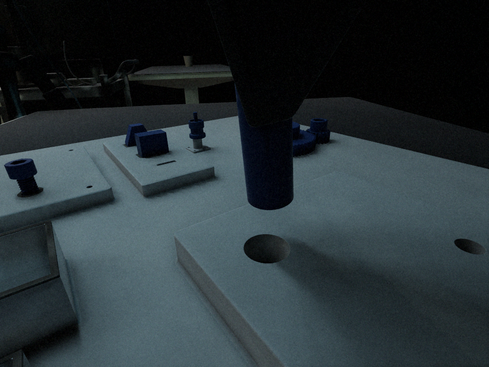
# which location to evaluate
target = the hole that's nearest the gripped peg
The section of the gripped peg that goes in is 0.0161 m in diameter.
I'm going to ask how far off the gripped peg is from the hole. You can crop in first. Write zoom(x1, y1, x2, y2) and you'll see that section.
zoom(180, 120, 370, 310)
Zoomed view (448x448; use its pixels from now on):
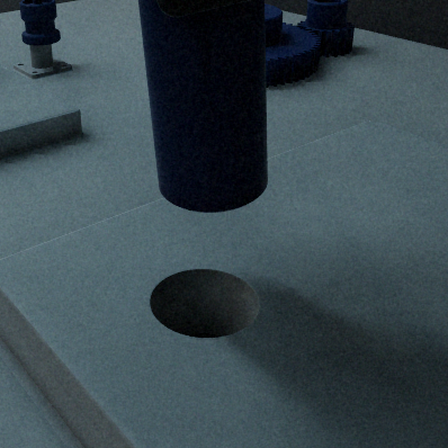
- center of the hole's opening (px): (204, 300)
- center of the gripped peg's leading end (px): (212, 183)
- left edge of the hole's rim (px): (150, 298)
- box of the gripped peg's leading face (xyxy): [159, 156, 267, 214]
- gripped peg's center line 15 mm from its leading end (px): (207, 91)
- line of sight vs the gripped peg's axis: 58 degrees
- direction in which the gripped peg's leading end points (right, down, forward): [0.10, 0.87, 0.48]
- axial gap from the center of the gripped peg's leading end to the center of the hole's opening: 18.9 mm
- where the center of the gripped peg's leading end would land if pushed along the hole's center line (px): (211, 287)

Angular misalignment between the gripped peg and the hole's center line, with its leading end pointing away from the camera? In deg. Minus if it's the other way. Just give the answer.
+4

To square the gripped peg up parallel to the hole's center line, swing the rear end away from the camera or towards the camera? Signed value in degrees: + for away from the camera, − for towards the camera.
+4

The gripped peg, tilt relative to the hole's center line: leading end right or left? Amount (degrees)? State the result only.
4 degrees right

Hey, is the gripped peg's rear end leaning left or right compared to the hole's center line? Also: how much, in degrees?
4 degrees left

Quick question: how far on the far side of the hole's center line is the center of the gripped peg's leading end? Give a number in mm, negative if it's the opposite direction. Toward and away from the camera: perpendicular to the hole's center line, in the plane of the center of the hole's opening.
+3.3

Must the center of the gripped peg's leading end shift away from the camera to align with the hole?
no
